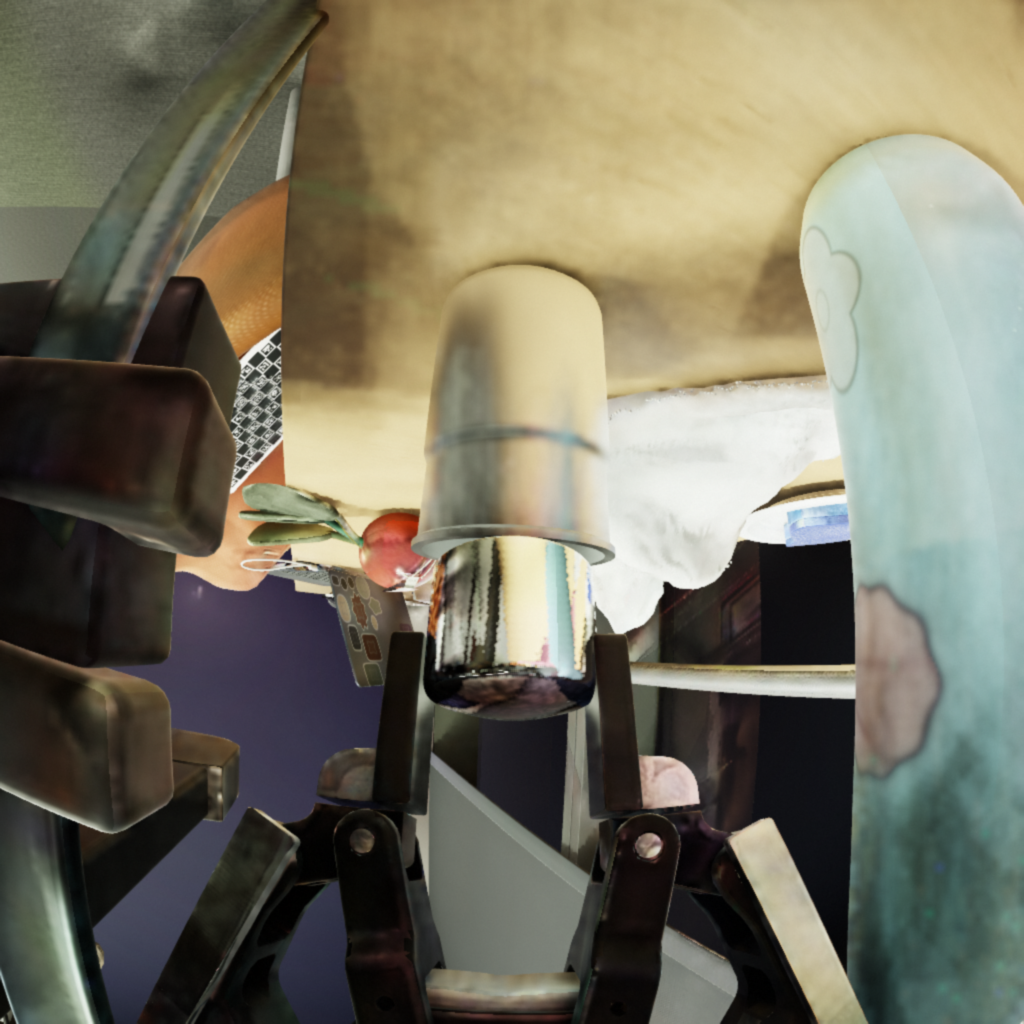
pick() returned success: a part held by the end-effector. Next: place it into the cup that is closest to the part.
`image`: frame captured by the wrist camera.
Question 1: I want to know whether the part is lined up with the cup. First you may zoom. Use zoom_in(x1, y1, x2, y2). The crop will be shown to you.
zoom_in(350, 380, 780, 810)
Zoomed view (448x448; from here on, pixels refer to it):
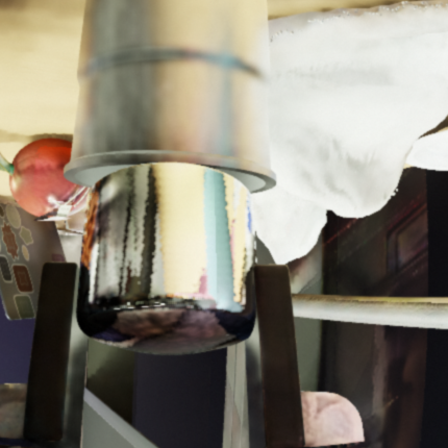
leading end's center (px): (169, 205)
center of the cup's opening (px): (169, 181)
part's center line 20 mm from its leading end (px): (167, 288)
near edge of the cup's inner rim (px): (170, 162)
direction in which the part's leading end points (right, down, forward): [0.03, -0.81, 0.59]
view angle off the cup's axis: 81°
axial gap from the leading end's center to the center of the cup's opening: 9.4 mm
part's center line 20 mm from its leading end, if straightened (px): (166, 293)
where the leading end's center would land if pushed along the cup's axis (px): (171, 164)
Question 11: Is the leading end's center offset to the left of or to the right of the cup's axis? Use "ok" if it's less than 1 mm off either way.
ok
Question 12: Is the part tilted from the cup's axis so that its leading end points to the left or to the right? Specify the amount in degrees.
1° left
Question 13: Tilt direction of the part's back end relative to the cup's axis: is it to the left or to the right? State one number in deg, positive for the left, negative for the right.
-1
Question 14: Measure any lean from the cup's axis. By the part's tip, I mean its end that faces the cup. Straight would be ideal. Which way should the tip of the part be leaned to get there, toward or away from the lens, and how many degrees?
Toward the lens, 22°
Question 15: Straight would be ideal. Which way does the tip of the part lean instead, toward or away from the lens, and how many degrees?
Away from the lens, 22°
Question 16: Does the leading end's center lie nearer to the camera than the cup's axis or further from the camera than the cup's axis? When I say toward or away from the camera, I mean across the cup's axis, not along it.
nearer
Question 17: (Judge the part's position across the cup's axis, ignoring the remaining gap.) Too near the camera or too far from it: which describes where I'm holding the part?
Too near the camera.
